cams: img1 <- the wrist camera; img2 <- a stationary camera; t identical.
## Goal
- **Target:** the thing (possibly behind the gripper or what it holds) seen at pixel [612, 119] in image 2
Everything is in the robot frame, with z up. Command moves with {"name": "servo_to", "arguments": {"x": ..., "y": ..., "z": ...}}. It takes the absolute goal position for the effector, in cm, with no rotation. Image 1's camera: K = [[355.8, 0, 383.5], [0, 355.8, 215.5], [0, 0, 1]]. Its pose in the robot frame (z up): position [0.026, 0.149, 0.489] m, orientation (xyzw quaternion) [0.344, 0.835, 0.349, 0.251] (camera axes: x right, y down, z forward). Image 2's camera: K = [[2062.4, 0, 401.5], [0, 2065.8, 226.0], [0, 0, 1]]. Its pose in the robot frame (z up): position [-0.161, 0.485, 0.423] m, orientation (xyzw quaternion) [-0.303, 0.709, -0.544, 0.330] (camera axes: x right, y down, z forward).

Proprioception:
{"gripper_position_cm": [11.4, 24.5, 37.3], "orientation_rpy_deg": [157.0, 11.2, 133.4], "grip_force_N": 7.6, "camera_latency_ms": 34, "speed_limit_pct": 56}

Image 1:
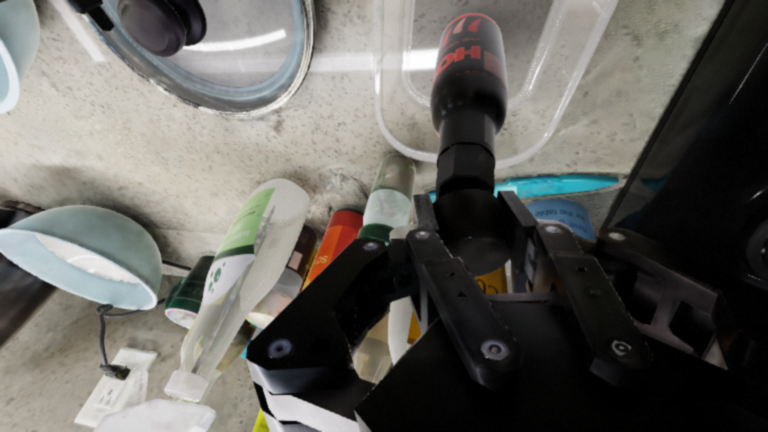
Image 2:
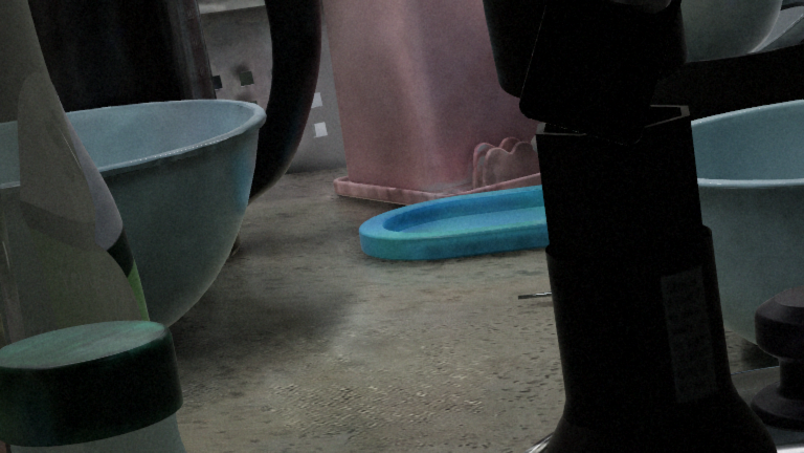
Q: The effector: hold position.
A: {"name": "servo_to", "arguments": {"x": 11.4, "y": 24.5, "z": 37.3}}
